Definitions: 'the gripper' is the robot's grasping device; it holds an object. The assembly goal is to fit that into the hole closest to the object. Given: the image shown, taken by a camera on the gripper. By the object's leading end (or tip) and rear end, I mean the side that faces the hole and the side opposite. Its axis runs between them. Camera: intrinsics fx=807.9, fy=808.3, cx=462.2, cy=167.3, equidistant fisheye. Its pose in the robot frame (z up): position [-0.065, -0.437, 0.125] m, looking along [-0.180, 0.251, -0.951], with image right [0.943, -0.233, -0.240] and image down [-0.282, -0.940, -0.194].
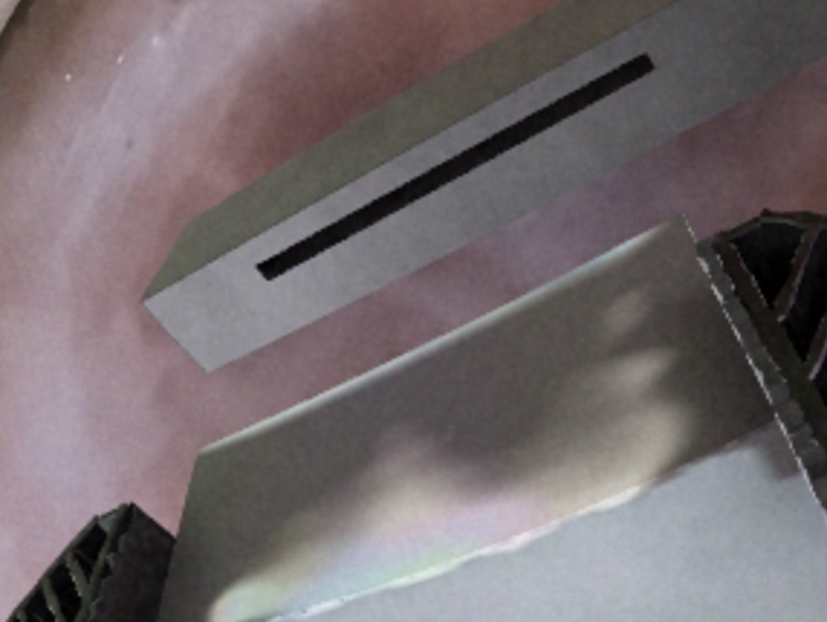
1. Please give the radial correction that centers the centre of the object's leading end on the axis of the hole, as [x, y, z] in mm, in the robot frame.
[2.4, 3.5, 2.9]
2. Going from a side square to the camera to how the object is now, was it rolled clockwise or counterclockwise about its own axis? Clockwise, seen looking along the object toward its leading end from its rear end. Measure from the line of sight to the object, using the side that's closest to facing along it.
counterclockwise
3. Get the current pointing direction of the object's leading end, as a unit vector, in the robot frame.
[-0.05, 0.66, -0.75]
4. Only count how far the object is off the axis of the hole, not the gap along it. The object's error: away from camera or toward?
Away from the camera.
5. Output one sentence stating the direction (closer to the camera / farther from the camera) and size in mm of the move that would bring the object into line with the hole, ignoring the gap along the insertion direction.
Move it 5.2 mm closer to the camera.
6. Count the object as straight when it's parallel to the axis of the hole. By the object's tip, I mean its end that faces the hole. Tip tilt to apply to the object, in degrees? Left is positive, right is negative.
-3°
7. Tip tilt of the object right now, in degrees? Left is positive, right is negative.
+3°
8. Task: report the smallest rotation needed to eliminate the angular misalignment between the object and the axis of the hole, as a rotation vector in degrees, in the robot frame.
[-2, -2, -2]
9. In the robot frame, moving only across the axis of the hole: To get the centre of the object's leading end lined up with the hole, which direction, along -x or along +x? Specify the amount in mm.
2.4 mm +x
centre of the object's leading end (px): x=416, y=356
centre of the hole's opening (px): x=440, y=176
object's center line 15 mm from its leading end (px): x=411, y=473
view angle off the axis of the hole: 28°
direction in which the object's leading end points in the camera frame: [-0.02, -0.46, 0.89]
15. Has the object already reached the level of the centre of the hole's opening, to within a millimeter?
no
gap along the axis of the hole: 27.6 mm
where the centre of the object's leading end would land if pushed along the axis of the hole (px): x=434, y=213
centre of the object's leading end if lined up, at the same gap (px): x=422, y=314
